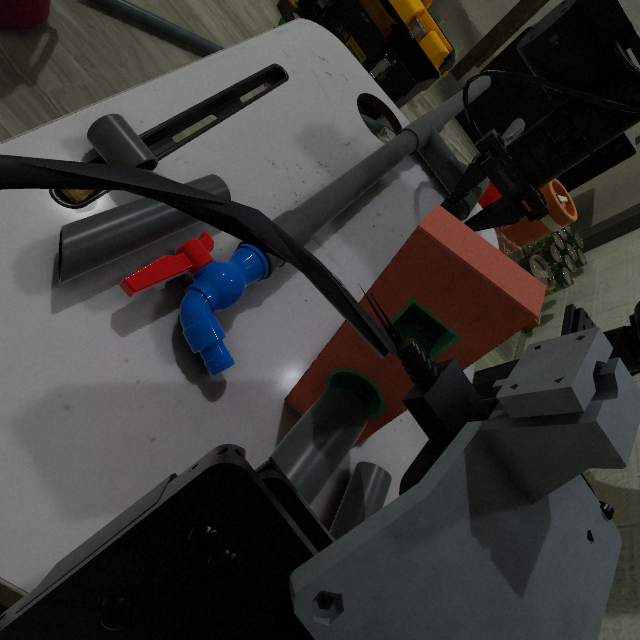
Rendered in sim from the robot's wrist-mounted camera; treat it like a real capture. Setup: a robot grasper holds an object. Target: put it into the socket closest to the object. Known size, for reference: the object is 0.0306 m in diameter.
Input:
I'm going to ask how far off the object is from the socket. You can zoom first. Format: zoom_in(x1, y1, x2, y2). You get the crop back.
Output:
zoom_in(210, 300, 420, 510)
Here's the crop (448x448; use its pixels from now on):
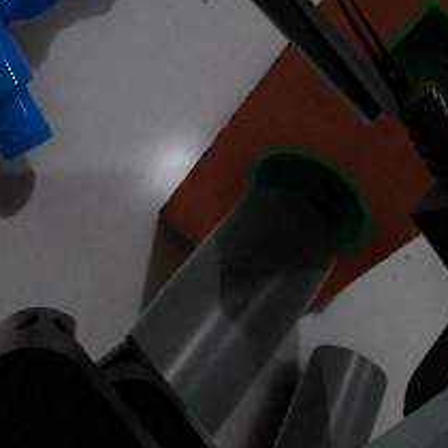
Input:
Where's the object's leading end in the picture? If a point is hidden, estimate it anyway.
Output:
[287, 232]
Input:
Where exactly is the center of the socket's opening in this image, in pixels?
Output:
[308, 200]
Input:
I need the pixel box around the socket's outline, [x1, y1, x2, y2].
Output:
[256, 153, 364, 245]
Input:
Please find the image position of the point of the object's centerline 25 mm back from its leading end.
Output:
[238, 295]
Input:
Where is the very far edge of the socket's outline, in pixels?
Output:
[289, 228]
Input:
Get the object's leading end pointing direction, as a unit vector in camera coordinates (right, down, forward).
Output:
[0.52, -0.46, 0.72]
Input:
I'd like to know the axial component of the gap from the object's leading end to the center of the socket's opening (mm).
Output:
8 mm
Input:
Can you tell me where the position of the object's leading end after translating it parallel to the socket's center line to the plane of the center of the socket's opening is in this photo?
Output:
[301, 211]
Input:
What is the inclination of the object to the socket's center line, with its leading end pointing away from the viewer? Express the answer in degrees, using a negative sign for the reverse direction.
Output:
6
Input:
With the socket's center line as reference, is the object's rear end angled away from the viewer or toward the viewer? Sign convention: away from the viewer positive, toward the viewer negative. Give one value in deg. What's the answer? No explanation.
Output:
-6
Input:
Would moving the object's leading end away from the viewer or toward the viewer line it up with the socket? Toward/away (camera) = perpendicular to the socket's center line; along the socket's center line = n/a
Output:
Toward
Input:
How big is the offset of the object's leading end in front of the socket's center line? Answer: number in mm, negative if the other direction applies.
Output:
-6
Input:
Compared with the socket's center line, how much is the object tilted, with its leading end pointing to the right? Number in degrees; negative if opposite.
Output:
3
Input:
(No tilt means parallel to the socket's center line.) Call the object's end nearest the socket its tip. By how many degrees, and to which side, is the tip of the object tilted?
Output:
3° to the right
